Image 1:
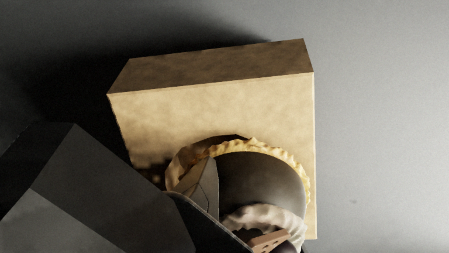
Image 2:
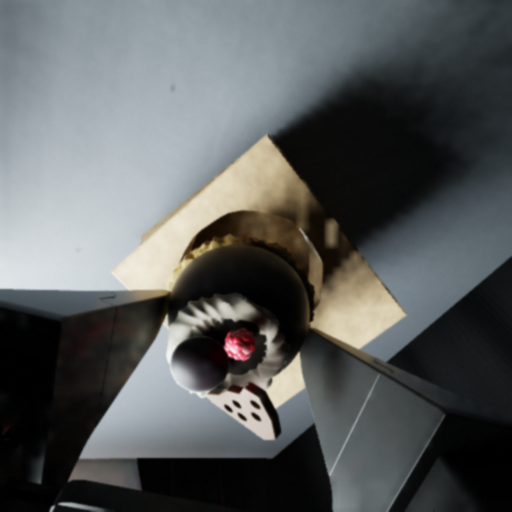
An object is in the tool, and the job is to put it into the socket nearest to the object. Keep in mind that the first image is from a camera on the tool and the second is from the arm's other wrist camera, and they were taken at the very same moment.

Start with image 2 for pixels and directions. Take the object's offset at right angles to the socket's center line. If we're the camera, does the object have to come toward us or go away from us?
toward us

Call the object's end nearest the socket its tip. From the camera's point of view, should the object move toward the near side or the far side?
Toward the near side.

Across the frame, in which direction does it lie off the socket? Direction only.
left

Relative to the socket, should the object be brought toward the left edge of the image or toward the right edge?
It should be brought toward the right edge.

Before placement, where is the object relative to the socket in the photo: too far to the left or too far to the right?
It's too far to the left.

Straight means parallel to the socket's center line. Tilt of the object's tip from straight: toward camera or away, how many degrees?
Toward, 2°

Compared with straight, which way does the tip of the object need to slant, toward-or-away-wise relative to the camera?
Away from the camera
